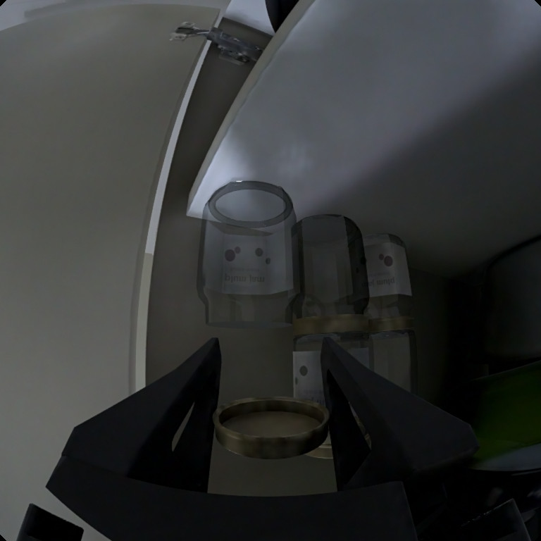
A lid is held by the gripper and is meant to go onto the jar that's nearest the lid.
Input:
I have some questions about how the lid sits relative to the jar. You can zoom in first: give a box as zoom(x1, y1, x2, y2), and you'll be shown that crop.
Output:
zoom(150, 240, 420, 510)
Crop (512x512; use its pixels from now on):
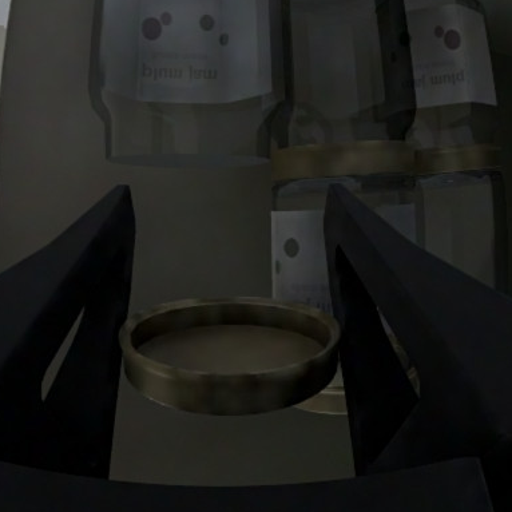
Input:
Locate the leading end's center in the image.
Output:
(230, 327)
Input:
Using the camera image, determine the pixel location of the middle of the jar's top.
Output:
(187, 162)
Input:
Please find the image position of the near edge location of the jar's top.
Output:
(183, 153)
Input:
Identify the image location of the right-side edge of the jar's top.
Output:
(270, 161)
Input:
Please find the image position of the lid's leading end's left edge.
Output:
(119, 326)
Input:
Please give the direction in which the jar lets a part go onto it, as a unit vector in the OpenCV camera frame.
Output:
[-0.01, -0.96, 0.29]
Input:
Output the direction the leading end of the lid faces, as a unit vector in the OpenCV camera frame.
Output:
[-0.01, -0.98, 0.18]
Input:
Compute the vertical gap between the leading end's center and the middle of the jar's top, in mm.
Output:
38 mm
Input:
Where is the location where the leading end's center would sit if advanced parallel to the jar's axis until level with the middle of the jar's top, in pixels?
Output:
(228, 156)
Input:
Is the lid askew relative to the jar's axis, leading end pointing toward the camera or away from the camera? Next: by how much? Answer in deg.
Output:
toward, 7°
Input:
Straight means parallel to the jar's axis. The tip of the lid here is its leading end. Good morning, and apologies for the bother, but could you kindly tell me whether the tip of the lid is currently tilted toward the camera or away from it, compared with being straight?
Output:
Toward
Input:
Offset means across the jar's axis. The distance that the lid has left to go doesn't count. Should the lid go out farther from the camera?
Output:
Yes
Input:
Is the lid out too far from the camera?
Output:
No
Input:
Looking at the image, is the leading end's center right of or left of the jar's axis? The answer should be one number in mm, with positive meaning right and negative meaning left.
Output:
10
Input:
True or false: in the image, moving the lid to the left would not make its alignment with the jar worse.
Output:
True
